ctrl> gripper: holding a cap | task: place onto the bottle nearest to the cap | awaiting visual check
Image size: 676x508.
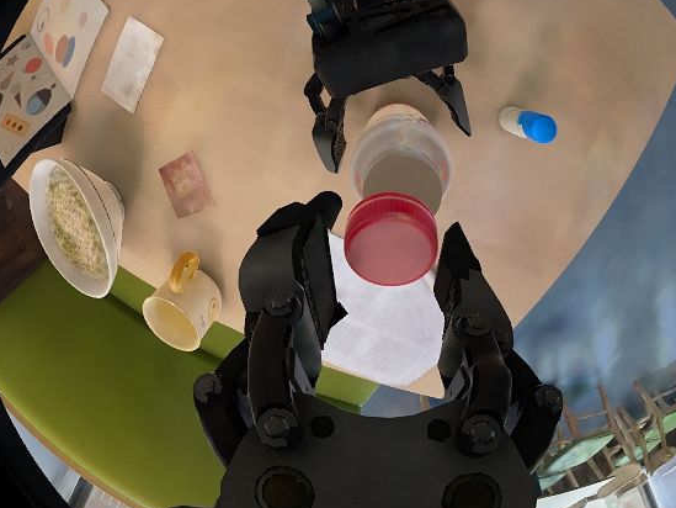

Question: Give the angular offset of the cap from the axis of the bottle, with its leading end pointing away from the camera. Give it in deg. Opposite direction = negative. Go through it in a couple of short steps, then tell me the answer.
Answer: Leading end at [391, 230]
10 mm back along its center line: [390, 244]
If it were straight, that would be at [391, 241]
The difference has a component of 3.1 px further from the camera
At about 2.04 px/mm, that's 3.1 / 2.04 = 1.5 mm
Its rear end leans asin(1.5 / 10) = 9° that way, so its leading end points nearer to the camera
Answer: -9
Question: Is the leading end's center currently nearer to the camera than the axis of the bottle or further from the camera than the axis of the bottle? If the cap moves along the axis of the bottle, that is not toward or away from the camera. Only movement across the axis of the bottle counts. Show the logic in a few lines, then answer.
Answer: Leading end at [391, 230], bottle at [402, 195]
Gap along the axis ≈ 8.9 mm
Pushed straight on, it lands at [391, 222]
Its miss has a component of 26.8 px further from the camera
Scale that way ≈ 1.95 px/mm
Offset = 26.8 / 1.95 = 13.7 mm
Answer: Further
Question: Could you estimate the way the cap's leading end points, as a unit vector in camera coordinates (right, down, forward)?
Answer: [0.02, -0.55, 0.84]
